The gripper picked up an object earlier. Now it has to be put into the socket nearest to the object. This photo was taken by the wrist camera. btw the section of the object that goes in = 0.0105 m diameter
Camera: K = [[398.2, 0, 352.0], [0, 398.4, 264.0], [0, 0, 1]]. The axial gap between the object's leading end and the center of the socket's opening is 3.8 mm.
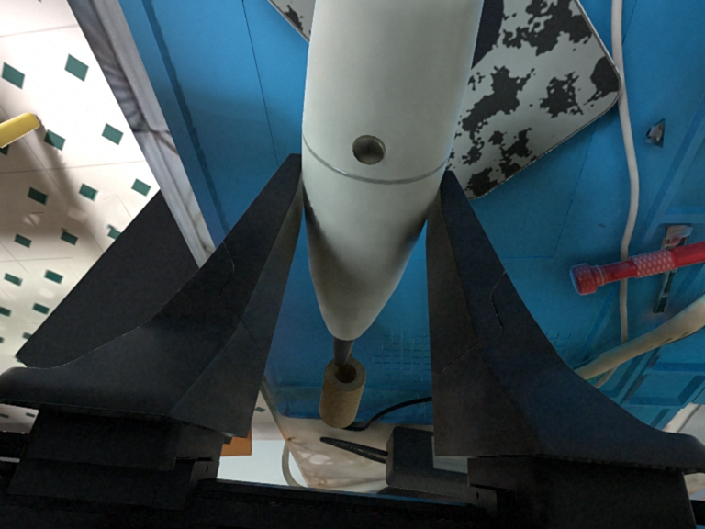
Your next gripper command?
Swing the object's tail end 11° away from the camera, pivoting on its leading end. Move the object 3.9 mm right and 3.5 mm toward the camera. Then slide it straight in.
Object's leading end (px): (339, 361)
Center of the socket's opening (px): (345, 373)
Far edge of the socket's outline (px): (347, 363)
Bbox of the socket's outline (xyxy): [334, 363, 356, 383]
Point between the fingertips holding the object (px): (367, 173)
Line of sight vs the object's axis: 24°
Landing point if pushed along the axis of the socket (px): (339, 365)
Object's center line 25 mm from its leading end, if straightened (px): (345, 330)
